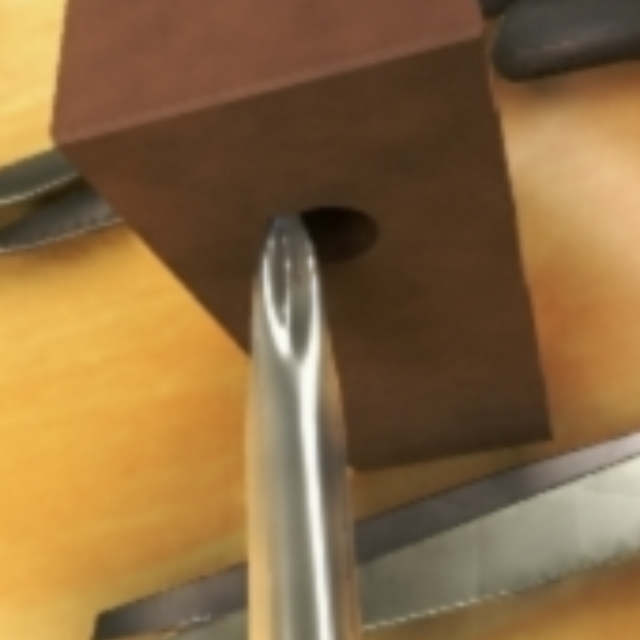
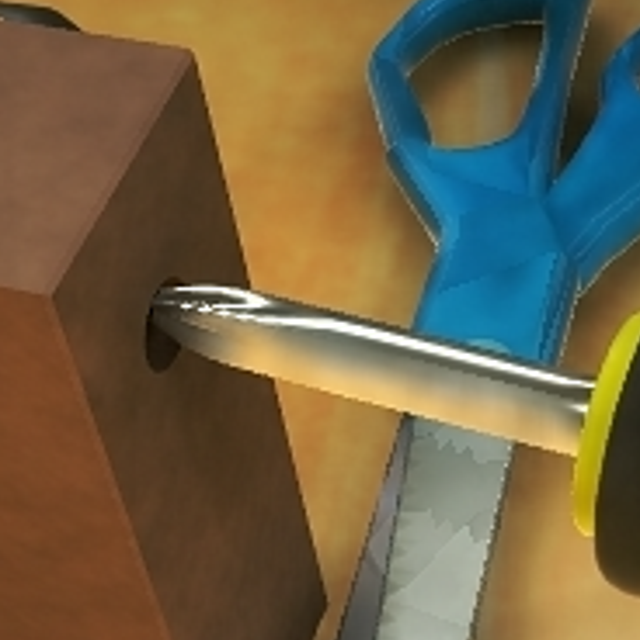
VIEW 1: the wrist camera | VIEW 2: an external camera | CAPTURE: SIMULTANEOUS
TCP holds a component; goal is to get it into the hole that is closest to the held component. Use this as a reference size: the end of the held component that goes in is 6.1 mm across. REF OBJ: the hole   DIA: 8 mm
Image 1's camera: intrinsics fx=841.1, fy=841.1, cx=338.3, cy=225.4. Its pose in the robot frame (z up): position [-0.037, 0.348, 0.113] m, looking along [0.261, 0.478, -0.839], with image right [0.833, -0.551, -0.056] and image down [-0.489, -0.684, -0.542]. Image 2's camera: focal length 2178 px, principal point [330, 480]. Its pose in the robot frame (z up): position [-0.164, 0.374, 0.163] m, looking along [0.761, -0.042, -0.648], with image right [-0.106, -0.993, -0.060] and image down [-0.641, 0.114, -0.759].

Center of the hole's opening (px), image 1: [326, 237]
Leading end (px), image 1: [285, 222]
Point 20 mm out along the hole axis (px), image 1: [353, 509]
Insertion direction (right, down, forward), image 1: [-0.09, -0.83, 0.54]
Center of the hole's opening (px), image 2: [166, 325]
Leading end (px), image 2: [157, 305]
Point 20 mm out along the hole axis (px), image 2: [400, 371]
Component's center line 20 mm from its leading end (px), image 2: [394, 368]
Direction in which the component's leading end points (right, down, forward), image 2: [-0.92, -0.26, 0.30]
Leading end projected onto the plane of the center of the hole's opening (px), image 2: [146, 303]
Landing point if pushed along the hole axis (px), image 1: [284, 211]

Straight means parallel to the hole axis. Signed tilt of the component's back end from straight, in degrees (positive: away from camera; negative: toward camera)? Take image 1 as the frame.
+3°

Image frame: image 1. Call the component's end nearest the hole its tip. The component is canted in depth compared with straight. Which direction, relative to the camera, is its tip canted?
Toward the camera

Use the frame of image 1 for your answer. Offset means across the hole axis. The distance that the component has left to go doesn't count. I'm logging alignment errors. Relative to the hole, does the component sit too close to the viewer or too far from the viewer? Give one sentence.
It sits too close to the viewer.

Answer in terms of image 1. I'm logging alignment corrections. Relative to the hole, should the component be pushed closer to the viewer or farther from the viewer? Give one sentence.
It should be pushed farther from the viewer.

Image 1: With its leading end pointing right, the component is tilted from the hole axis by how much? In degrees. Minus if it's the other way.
1

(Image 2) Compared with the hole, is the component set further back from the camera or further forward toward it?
Further forward

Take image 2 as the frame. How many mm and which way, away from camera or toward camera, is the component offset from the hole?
4.6 mm toward the camera.

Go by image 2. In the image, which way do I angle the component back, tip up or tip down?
Tip down
